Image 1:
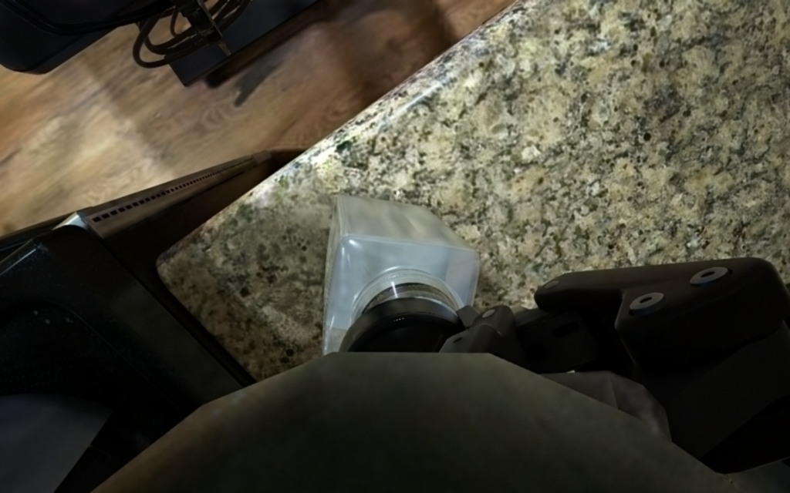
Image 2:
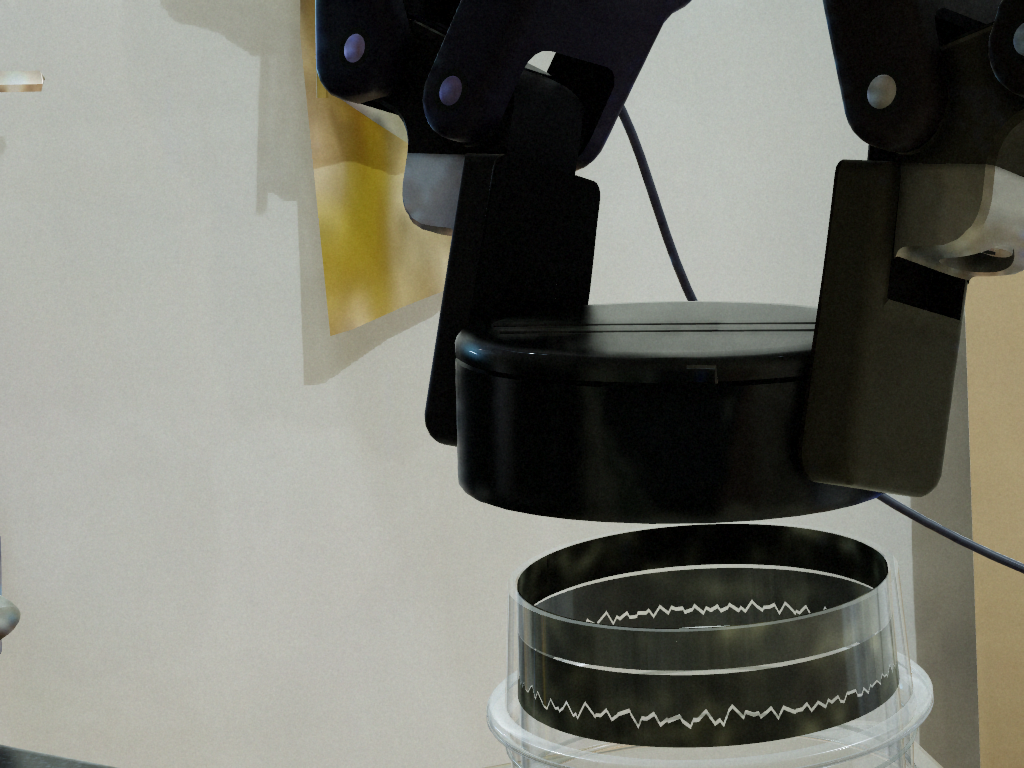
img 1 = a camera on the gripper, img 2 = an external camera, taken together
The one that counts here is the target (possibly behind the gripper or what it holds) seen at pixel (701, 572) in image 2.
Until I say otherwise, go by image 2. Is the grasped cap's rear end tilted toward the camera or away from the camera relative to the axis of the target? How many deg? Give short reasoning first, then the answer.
Leading end at (676, 480)
10 mm back along its center line: (676, 401)
If it were straight, that would be at (672, 402)
The difference has a component of 1.0 px away from the camera
At about 1.75 px/mm, that's 1.0 / 1.75 = 0.6 mm
Its rear end leans asin(0.6 / 10) = 3° that way, so its leading end points toward the camera
Answer: away, 3 degrees
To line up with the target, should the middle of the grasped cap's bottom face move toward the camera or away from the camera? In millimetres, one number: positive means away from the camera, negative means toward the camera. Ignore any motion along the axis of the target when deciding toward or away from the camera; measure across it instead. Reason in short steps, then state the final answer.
Image 2: leading end at (676, 480), target at (701, 572)
Image 1: leading end at (406, 362), target at (414, 347)
Let g be the gap along the axis, d the offset away from image 2's camera, and s the offset to the right in image 2
s ≈ -2.5 mm
In image 2 it looks 11.7 mm out along the axis: 0.96 g + 0.28 d = 11.7
In image 1 it looks -5.3 mm across the axis (right is positive): -0.73 d + 0.68 s = -5.3
Solving: g = 10.7 mm, d = 4.9 mm
Answer: -4.9
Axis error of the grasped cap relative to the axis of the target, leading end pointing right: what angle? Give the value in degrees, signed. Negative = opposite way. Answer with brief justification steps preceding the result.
Leading end at (676, 480)
10 mm back along its center line: (676, 401)
If it were straight, that would be at (672, 402)
The difference has a component of 3.5 px right
At about 8.06 px/mm, that's 3.5 / 8.06 = 0.4 mm
Its rear end leans asin(0.4 / 10) = 2° that way, so its leading end points left
Answer: -2
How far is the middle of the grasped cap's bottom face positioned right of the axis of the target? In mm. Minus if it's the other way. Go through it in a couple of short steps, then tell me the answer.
Leading end at (676, 480), target at (701, 572)
Gap along the axis ≈ 10.7 mm
Pushed straight on, it lands at (681, 563)
Its miss has a component of 19.7 px left
Scale that way ≈ 8.02 px/mm
Offset = 19.7 / 8.02 = 2.5 mm
Answer: -2.5
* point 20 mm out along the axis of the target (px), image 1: (424, 373)
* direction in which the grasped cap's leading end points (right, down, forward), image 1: [-0.11, -0.21, 0.97]
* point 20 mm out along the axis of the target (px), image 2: (693, 415)
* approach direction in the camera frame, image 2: [0.07, 0.98, 0.21]
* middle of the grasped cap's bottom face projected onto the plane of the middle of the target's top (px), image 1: (402, 348)
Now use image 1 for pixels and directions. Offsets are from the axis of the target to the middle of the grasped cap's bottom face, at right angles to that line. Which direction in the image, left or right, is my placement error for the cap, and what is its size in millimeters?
Left, 5.3 mm
